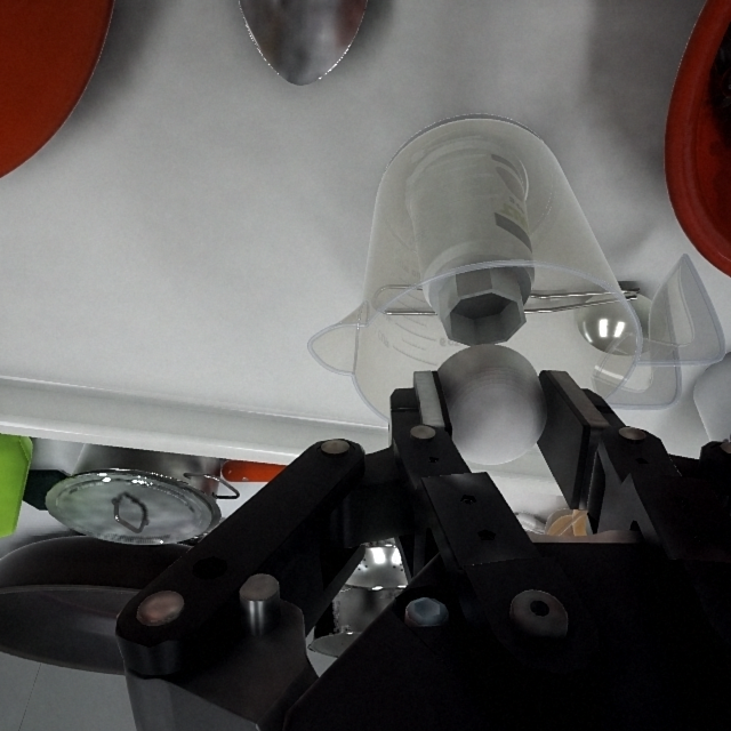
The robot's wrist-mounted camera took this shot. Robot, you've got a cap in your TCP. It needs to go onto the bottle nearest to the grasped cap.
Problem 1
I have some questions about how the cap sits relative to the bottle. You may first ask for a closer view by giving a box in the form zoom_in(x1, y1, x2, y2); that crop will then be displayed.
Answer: zoom_in(350, 210, 590, 450)
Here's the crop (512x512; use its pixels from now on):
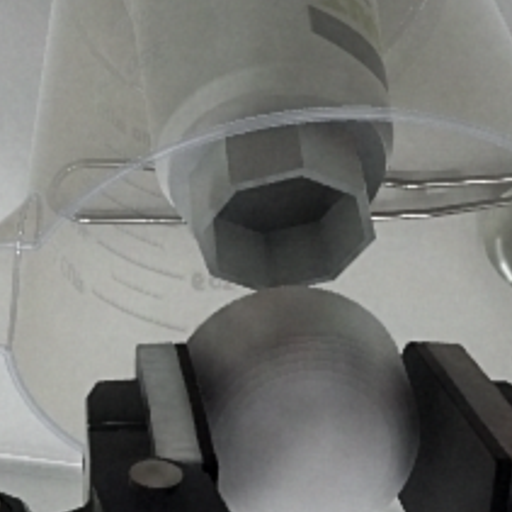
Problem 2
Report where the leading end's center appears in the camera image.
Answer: (286, 399)
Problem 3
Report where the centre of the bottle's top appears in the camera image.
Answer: (284, 234)
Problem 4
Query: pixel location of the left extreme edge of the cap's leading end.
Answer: (167, 420)
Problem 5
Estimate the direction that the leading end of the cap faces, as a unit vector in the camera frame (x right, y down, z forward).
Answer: [0.01, -0.36, 0.93]
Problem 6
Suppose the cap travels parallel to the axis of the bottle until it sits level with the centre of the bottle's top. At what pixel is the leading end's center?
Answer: (267, 258)
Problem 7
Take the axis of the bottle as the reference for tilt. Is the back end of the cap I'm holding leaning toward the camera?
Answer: Yes.
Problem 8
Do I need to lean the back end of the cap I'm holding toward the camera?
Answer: No.
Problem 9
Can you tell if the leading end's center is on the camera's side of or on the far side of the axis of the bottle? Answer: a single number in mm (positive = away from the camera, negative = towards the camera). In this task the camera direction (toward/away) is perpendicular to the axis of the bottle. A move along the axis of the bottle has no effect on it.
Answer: +4.5
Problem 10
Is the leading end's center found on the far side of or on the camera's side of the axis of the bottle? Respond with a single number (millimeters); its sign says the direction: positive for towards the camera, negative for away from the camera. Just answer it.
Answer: -4.5
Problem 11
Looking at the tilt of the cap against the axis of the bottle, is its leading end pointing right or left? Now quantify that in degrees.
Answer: Left, 7°
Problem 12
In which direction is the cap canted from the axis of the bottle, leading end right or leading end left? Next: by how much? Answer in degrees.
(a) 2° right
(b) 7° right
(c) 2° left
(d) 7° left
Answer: d
